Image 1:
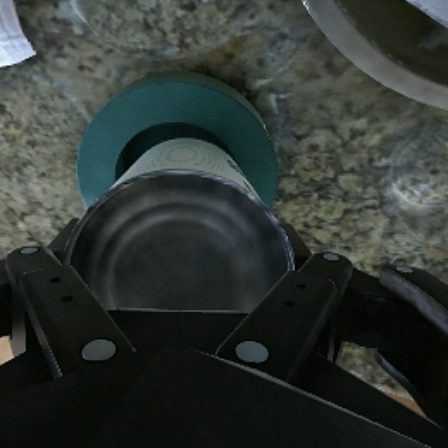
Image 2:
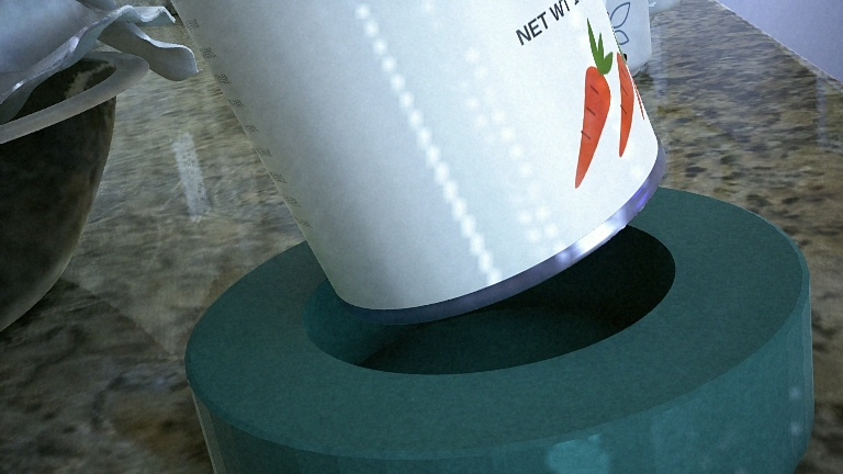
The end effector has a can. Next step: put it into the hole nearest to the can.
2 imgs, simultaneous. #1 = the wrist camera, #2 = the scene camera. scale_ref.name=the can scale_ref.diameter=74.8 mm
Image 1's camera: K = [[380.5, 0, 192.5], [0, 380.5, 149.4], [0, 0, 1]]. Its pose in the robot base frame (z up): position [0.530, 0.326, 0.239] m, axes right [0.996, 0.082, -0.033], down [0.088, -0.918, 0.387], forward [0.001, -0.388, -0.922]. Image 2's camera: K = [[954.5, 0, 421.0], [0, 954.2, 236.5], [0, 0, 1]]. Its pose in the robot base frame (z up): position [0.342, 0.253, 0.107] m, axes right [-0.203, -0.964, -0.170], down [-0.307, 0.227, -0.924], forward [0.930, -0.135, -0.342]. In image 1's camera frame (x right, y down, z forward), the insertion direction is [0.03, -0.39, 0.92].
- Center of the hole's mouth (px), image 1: (176, 181)
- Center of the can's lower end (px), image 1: (185, 198)
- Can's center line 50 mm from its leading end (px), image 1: (183, 225)
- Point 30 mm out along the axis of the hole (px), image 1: (172, 206)
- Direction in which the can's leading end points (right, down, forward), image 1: [0.00, -0.12, 0.99]
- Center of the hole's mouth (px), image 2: (484, 281)
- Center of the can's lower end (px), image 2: (494, 217)
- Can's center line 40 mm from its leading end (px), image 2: (413, 47)
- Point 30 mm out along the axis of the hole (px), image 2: (462, 143)
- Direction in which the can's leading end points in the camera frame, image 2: [0.43, 0.83, 0.36]
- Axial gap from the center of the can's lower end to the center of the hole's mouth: 10.7 mm
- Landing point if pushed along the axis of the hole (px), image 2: (501, 264)
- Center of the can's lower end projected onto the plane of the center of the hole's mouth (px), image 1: (186, 189)
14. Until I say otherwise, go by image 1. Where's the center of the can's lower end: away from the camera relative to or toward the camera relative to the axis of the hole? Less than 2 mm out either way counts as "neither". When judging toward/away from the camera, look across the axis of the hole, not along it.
Away
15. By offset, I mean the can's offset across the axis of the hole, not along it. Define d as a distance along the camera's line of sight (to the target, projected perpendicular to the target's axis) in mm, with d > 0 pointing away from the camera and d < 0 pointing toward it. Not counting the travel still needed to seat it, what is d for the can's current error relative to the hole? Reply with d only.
5.4
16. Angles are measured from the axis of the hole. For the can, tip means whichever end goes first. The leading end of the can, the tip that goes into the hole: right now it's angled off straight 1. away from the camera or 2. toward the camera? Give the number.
1
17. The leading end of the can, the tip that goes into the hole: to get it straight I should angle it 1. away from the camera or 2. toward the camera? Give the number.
2
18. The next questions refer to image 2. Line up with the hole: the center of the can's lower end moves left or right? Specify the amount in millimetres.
Left, 4.1 mm
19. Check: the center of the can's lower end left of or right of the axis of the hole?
Right
